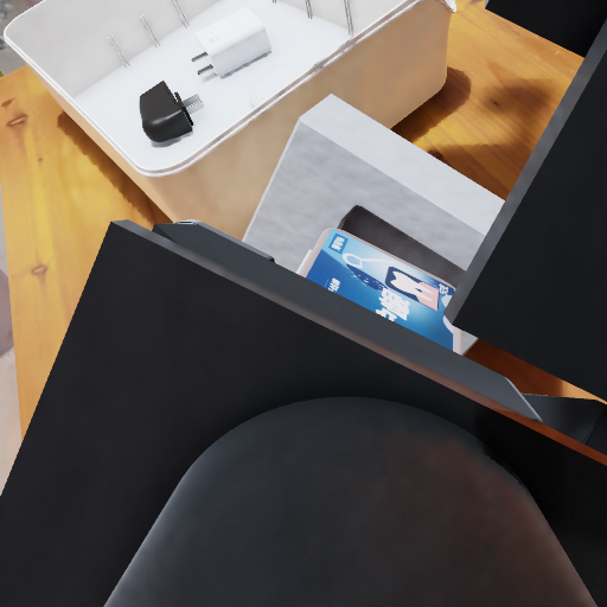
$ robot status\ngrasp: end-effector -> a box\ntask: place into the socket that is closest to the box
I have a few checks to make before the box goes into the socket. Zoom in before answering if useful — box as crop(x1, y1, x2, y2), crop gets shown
crop(250, 110, 580, 440)
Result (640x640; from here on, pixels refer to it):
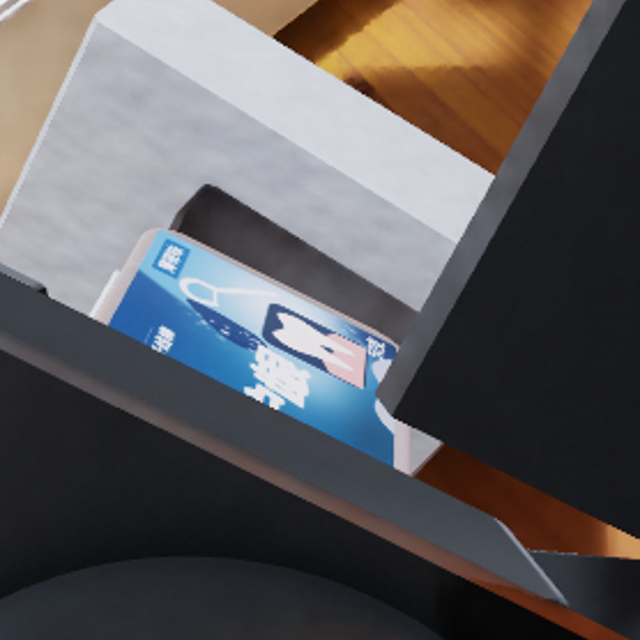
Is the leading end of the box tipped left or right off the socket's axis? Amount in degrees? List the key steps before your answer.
Leading end at (247, 337)
10 mm back along its center line: (241, 360)
If it were straight, that would be at (236, 361)
The difference has a component of 4.2 px right
At about 5.02 px/mm, that's 4.2 / 5.02 = 0.8 mm
Its back end leans asin(0.8 / 10) = 5° that way, so its leading end points left
So: 5 degrees left
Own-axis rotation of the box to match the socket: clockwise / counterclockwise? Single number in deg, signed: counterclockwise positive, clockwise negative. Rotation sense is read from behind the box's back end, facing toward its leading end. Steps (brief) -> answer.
Across its leading end, its midline runs from (137, 282) to (358, 392)
Matched to the socket, that would run from (141, 276) to (353, 398)
So it's rolled about 4° counterclockwise
So: -4
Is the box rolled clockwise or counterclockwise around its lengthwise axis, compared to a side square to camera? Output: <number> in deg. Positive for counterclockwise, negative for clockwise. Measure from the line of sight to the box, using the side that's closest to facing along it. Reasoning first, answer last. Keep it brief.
Across its leading end, its midline runs from (137, 282) to (358, 392)
Square to the camera, that would run from (129, 307) to (369, 368)
So it's rolled about 14° clockwise
So: -14
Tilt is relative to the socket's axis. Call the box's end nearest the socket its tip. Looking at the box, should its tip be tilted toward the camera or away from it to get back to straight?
toward
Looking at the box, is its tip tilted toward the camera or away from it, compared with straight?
away
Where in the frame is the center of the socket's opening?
(286, 311)
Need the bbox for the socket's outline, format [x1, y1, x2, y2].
[131, 176, 456, 437]
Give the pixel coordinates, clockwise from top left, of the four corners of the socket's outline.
(199, 176), (456, 335), (367, 437), (131, 290)
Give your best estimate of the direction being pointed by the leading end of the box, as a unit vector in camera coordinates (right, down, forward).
[0.23, -0.48, 0.85]
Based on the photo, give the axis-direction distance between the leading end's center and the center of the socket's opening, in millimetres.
15.5
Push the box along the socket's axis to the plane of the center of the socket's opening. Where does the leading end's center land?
(263, 303)
